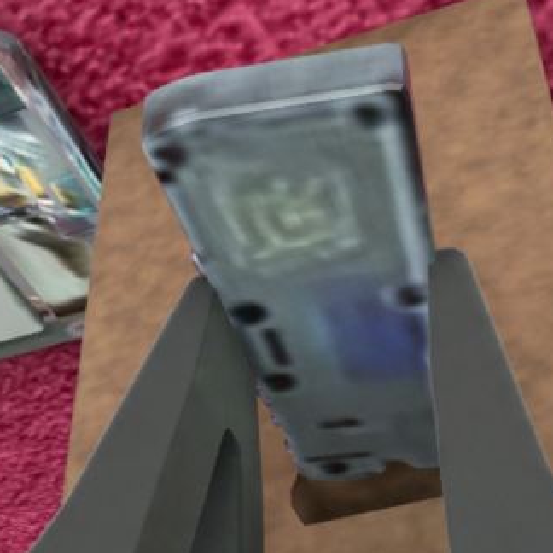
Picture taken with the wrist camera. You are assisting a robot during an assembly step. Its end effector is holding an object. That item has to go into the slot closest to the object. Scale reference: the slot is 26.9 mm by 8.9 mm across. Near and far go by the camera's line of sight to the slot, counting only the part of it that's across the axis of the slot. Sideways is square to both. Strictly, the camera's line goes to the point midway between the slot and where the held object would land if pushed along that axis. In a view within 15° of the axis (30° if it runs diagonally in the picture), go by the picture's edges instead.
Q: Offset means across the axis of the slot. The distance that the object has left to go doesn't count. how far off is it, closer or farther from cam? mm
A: farther, 2.0 mm
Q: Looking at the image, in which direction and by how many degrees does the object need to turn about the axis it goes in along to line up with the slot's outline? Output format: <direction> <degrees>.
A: counterclockwise 3
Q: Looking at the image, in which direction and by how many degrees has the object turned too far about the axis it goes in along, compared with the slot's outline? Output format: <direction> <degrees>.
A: clockwise 3
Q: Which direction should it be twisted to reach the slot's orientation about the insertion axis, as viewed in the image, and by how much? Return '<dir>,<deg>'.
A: counterclockwise,3
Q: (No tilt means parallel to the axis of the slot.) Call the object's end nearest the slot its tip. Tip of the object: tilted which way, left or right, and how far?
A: 5° to the left
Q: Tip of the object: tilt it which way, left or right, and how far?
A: 5° to the right
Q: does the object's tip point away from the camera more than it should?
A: yes
